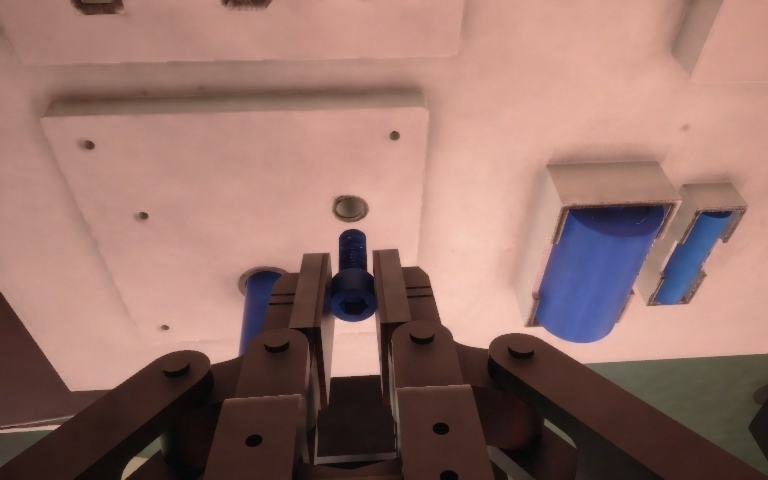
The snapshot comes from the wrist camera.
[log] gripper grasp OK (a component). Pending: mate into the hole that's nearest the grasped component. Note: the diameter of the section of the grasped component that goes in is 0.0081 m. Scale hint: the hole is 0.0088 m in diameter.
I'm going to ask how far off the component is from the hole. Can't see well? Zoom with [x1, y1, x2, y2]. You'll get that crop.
[220, 120, 440, 340]
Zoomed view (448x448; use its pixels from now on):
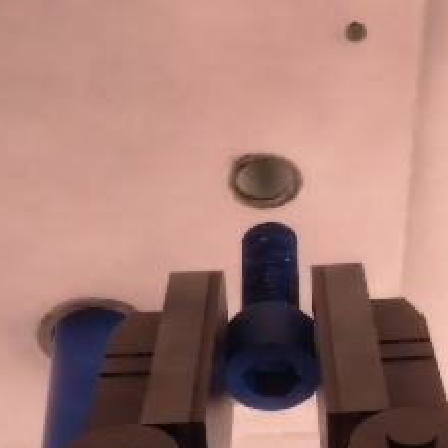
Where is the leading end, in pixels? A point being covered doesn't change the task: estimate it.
x=269, y=241
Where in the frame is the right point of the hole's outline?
x=291, y=180
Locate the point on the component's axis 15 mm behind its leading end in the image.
x=270, y=310
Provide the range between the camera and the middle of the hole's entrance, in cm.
19.9 cm
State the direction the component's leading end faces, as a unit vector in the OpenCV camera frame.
[-0.05, -0.63, 0.78]
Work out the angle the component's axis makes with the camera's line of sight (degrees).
39
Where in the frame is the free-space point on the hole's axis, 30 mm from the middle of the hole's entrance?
x=270, y=318
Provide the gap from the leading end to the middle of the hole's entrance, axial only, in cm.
2.33
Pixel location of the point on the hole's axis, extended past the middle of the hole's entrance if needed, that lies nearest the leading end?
x=268, y=285
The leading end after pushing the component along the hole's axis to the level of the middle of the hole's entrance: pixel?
x=264, y=137
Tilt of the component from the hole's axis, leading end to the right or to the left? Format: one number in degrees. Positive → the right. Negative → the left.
1
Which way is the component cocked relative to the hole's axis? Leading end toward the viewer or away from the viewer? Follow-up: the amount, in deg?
7° away
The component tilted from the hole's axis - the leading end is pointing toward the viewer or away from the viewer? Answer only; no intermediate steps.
Away
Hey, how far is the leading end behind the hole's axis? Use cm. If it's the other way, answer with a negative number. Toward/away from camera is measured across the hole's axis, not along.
-0.95
